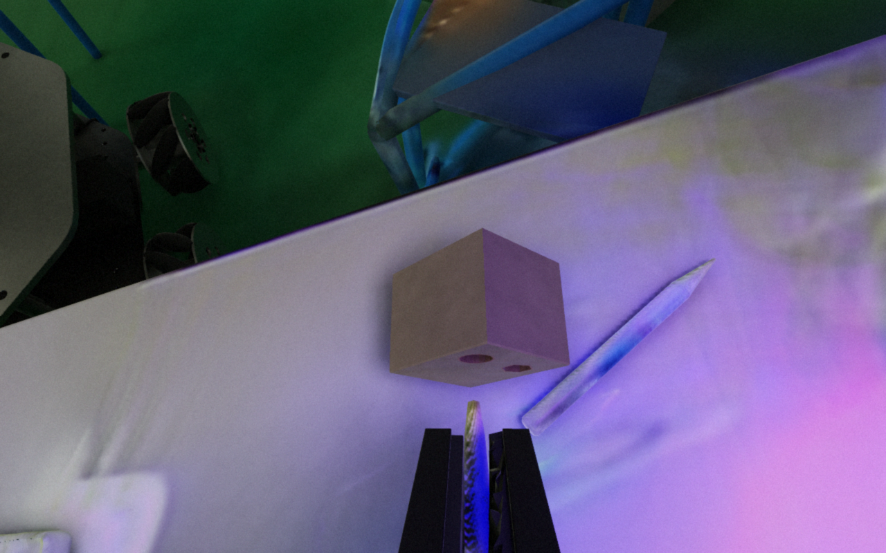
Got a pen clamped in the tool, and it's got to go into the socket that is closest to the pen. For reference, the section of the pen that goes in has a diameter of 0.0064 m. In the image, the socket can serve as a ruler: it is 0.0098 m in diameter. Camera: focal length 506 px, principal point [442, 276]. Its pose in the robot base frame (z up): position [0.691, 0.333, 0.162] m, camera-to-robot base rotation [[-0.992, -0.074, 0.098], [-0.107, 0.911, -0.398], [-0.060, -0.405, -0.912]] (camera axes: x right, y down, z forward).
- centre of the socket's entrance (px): [476, 358]
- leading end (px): [473, 400]
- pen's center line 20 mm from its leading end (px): [475, 477]
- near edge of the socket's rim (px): [475, 354]
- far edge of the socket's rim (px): [476, 363]
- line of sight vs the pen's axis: 81.5°
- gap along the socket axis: 13 mm
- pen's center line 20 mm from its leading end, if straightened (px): [475, 477]
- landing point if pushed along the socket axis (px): [472, 354]
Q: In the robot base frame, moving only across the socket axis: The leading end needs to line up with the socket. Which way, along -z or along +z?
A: -z
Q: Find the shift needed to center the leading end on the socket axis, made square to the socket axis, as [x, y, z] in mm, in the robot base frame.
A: [-1.1, -0.1, -4.7]
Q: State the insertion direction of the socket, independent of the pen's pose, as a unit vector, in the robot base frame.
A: [0.11, -0.99, 0.00]
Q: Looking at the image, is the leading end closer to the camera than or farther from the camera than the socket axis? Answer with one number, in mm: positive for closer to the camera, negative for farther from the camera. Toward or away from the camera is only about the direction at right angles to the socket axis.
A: +5
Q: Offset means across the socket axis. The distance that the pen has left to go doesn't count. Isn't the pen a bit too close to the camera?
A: Yes
